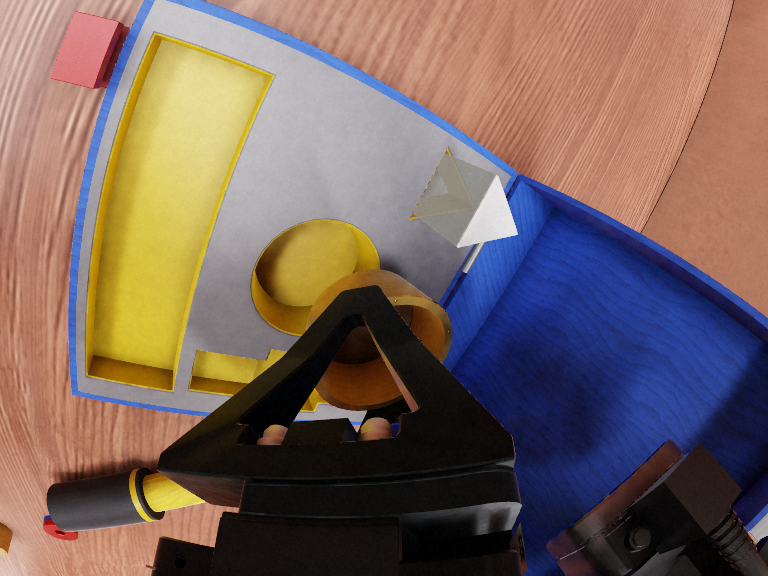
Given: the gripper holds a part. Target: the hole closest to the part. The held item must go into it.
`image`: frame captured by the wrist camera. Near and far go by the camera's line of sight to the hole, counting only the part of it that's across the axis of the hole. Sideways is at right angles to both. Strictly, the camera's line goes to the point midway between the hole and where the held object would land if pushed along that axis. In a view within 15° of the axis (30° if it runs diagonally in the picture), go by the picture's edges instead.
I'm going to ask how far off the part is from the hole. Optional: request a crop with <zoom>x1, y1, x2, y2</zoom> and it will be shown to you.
<zoom>190, 90, 510, 410</zoom>
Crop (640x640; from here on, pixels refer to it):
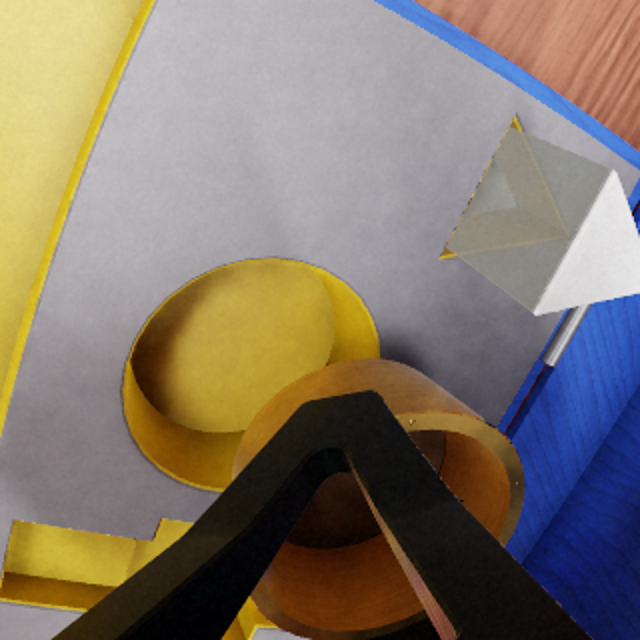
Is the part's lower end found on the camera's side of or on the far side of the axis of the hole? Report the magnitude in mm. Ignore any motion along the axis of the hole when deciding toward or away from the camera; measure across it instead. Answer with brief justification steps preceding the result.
Leading end at (345, 460), hole at (256, 386)
Gap along the axis ≈ 17.6 mm
Pushed straight in, it lands at (318, 416)
Its miss has a component of 57.5 px away from the camera
Scale that way ≈ 3.56 px/mm
Offset = 57.5 / 3.56 = 16.2 mm
So: Far side, 16.2 mm
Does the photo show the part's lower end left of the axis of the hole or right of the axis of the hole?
Right
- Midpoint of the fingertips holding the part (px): (378, 515)
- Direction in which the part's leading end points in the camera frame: [-0.38, -0.52, 0.76]
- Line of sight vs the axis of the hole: 34°
